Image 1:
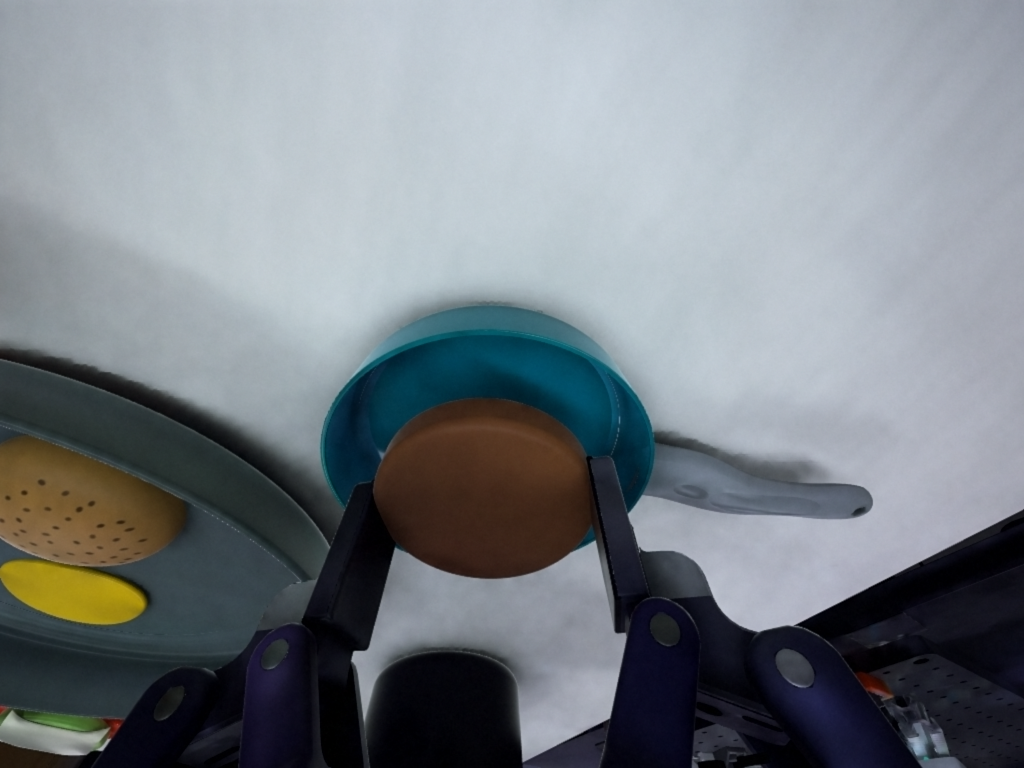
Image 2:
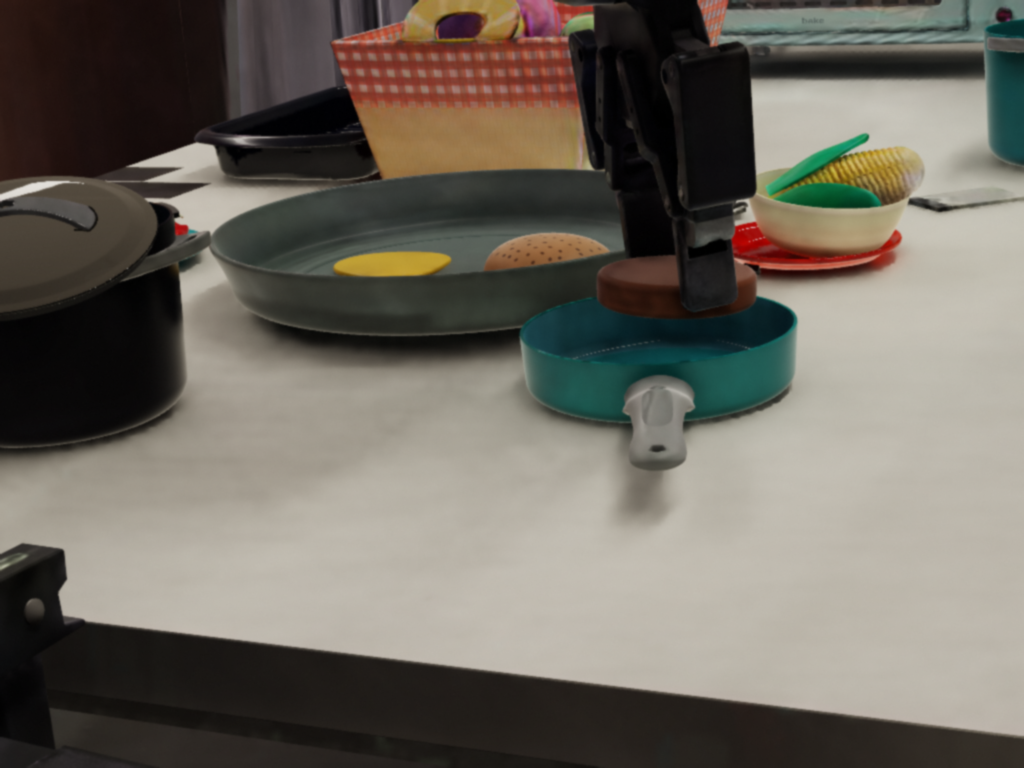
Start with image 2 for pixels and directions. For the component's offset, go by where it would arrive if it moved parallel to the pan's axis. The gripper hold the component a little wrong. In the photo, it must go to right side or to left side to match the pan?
Left side

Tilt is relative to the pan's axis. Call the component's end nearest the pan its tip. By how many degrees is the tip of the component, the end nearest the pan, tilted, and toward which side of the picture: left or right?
3° to the left

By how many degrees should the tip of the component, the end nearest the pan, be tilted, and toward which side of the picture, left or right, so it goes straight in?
3° to the right

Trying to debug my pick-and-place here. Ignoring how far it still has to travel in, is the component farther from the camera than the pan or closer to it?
Farther

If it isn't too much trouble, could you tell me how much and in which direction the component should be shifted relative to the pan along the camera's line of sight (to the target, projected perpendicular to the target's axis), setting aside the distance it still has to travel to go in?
2 mm toward the camera

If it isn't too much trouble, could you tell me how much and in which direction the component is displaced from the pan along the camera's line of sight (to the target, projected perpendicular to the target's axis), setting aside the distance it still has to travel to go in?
2 mm away from the camera

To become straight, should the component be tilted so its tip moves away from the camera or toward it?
It should be tilted so its tip moves away from the camera.

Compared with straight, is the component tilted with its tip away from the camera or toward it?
It's tilted with its tip toward the camera.

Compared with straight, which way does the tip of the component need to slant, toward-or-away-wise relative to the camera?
Away from the camera
